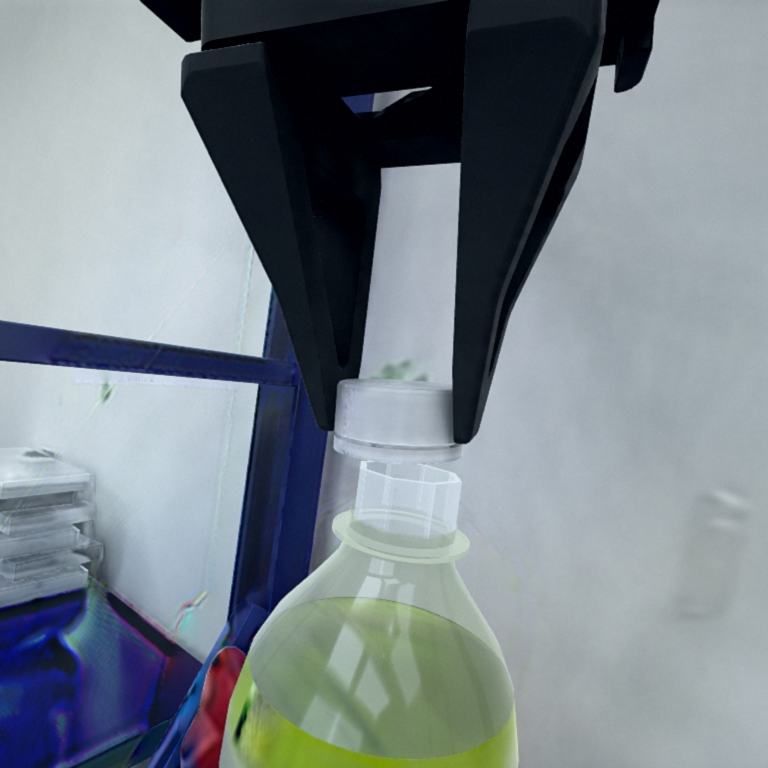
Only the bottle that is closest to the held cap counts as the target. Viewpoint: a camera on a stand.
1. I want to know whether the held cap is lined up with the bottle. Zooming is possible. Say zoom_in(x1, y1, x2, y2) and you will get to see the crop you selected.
zoom_in(320, 340, 520, 540)
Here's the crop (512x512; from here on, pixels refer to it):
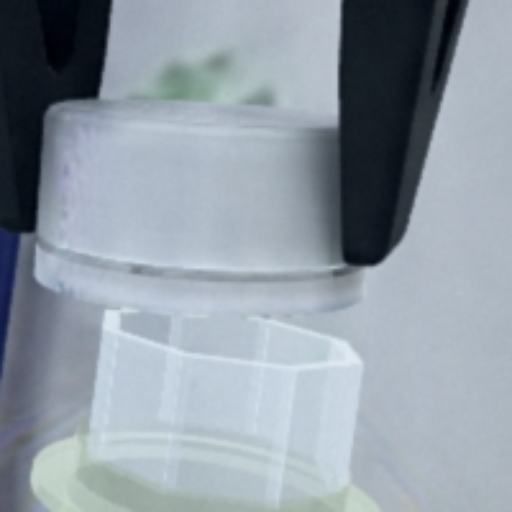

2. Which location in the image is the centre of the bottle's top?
[228, 335]

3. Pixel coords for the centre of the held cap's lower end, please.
[199, 280]

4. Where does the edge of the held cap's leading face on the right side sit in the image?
[364, 291]

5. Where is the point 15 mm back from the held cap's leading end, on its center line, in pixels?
[208, 121]

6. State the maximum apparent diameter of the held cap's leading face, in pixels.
329 px

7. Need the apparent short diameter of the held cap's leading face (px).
66 px

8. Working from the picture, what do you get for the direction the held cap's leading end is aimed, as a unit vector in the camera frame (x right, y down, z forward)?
[-0.06, 1.00, 0.07]

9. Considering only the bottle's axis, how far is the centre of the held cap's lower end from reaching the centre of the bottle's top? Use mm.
4.0 mm

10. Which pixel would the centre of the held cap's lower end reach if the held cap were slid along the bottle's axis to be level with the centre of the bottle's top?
[193, 322]

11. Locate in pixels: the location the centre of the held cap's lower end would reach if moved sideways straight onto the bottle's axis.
[234, 291]

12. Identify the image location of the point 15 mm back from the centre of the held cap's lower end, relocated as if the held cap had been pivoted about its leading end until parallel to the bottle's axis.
[220, 121]

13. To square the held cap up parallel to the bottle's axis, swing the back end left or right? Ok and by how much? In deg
Right, 4°

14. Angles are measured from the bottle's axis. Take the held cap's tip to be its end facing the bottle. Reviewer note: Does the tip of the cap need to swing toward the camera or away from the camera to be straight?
The tip needs to swing 3° toward the camera.

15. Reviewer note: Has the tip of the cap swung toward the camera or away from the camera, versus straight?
The tip has swung 3° away from the camera.
